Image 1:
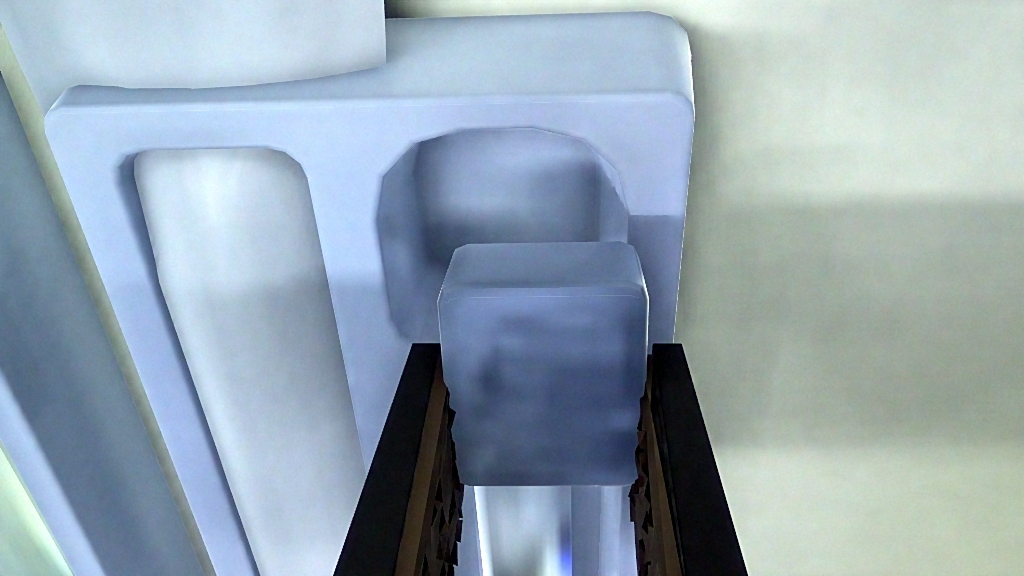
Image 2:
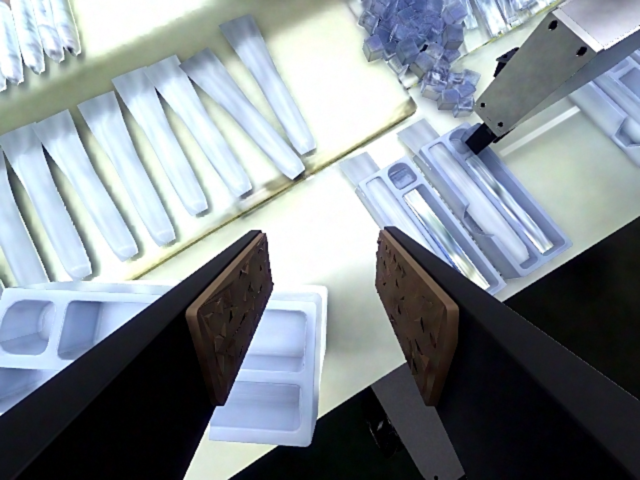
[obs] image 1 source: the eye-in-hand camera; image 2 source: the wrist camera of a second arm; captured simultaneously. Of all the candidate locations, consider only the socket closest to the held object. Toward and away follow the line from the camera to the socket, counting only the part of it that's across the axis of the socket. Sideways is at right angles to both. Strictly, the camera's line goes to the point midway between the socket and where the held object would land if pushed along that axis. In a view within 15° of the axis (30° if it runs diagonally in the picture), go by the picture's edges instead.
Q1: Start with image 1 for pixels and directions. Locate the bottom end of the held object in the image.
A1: [546, 336]

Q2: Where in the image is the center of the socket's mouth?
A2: [504, 262]

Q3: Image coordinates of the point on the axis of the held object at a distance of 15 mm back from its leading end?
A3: [544, 385]

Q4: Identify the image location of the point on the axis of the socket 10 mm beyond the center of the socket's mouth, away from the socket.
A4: [501, 300]

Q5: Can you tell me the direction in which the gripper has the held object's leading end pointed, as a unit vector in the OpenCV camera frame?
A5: [0.05, -0.39, 0.92]

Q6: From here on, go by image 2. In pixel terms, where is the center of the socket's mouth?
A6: [464, 141]

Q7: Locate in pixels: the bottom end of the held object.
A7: [473, 141]

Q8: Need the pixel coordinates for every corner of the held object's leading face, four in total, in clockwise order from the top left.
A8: [458, 139], [473, 131], [489, 143], [474, 152]

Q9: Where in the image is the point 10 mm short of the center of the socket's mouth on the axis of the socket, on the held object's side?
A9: [468, 136]

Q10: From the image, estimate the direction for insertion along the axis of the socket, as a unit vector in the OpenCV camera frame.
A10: [0.04, 0.18, 0.98]

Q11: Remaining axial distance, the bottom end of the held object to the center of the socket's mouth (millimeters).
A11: 5.8 mm

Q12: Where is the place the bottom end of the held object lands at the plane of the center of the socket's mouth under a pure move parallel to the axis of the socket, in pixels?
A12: [471, 143]

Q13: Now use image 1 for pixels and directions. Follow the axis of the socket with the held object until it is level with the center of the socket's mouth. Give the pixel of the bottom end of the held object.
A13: [546, 313]

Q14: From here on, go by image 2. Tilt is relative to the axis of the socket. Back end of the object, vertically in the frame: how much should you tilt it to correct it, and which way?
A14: 11.3°, down

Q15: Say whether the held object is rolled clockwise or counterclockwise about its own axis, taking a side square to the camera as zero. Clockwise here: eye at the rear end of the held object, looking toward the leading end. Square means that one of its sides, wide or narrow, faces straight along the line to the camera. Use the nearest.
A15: Clockwise

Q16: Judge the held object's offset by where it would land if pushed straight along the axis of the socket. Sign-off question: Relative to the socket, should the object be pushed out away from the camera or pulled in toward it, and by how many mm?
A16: In toward the camera, 4.0 mm

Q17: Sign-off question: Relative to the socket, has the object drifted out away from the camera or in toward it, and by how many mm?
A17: Out away from the camera, 4.0 mm

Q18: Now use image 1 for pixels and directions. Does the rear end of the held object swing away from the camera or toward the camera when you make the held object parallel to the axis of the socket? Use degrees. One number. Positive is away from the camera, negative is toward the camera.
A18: 11.3

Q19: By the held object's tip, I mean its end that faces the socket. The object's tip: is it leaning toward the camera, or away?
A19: away
